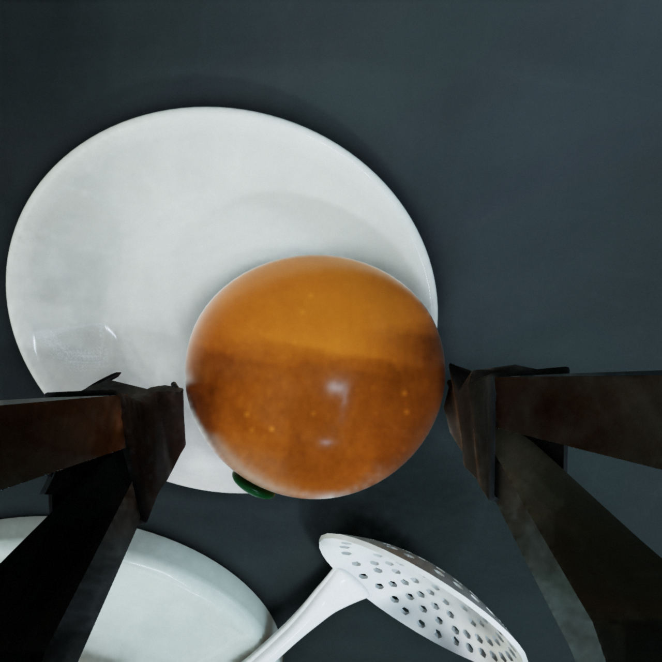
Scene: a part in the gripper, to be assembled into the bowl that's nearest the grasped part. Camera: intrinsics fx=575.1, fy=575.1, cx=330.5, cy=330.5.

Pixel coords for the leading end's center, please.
(315, 373)
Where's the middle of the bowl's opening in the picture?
(225, 331)
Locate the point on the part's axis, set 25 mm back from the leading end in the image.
(316, 445)
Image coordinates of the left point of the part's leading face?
(187, 354)
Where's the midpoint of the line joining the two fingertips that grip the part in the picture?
(316, 394)
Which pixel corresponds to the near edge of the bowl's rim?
(248, 132)
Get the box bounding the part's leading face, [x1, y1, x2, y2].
[186, 254, 442, 470]
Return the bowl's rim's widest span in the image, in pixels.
399 px
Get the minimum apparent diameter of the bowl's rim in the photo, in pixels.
336 px
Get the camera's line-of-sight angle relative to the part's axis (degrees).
33 deg
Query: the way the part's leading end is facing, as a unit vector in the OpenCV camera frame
[-0.03, -0.48, 0.88]
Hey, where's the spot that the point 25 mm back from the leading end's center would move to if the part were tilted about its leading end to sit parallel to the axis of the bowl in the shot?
(314, 446)
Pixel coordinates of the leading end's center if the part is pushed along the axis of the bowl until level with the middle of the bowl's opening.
(316, 353)
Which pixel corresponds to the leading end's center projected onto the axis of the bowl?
(219, 349)
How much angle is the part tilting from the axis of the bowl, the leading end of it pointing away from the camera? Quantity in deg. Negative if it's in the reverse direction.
1
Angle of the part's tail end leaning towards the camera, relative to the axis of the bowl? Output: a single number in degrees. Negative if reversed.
1
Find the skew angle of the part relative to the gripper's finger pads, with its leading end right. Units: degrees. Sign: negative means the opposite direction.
0
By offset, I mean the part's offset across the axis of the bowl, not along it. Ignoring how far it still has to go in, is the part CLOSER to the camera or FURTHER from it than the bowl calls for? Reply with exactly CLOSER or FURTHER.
FURTHER
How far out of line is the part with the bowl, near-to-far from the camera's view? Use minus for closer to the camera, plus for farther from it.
+2.3 mm
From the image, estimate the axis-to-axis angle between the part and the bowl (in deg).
1 deg
